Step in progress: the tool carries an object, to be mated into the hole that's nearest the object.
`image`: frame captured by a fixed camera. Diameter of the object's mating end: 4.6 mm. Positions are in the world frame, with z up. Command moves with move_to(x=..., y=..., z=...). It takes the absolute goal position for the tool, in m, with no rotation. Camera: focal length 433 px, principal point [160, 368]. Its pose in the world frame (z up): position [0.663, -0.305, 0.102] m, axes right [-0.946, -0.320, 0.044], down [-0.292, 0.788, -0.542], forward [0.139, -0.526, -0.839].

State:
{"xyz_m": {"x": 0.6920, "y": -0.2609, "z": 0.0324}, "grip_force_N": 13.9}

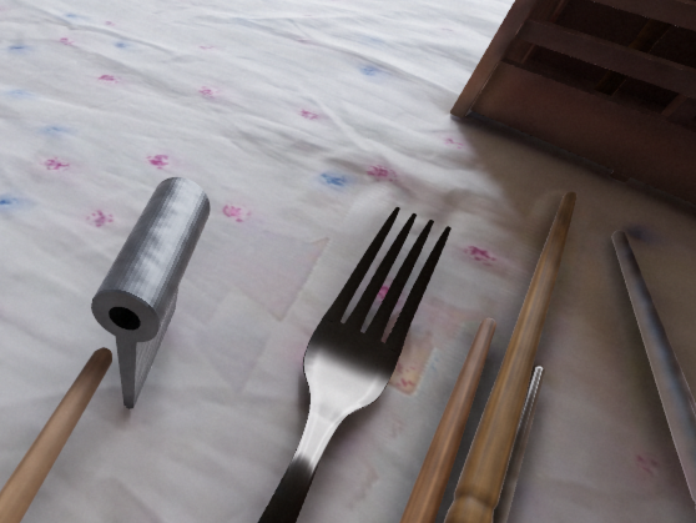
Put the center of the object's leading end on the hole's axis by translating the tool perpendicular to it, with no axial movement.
move_to(x=0.6902, y=-0.2609, z=0.0370)
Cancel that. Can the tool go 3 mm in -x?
move_to(x=0.6890, y=-0.2609, z=0.0324)
